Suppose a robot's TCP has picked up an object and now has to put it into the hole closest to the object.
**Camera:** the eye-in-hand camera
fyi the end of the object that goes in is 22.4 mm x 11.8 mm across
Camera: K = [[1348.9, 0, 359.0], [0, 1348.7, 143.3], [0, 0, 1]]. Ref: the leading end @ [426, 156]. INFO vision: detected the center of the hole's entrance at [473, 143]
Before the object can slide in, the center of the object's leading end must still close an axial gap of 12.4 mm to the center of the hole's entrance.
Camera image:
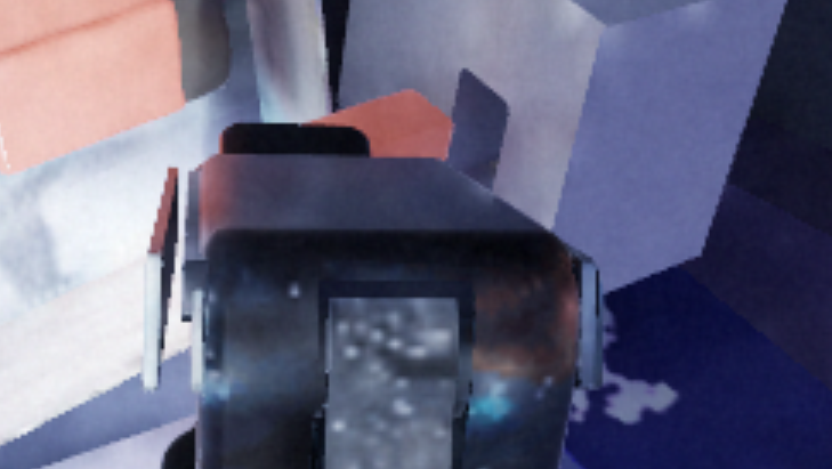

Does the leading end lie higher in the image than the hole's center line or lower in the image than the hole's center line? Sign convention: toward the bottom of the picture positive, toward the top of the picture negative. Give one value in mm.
-0.2
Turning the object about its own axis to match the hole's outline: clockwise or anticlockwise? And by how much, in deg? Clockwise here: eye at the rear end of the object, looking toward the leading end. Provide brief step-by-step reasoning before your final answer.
Across its leading end, its midline runs from [405, 138] to [448, 175]
Matched to the hole, that would run from [405, 139] to [448, 174]
So it's rolled about 0°
So: 0 deg
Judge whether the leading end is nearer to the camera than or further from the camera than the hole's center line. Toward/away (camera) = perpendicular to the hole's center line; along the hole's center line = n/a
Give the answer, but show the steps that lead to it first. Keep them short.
Leading end at [426, 156], hole at [473, 143]
Gap along the axis ≈ 12.4 mm
Pushed straight in, it lands at [485, 138]
Its miss has a component of 12.4 px nearer to the camera
Scale that way ≈ 3.38 px/mm
Offset = 12.4 / 3.38 = 3.7 mm
So: nearer
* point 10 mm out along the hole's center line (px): [426, 157]
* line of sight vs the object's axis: 55 deg
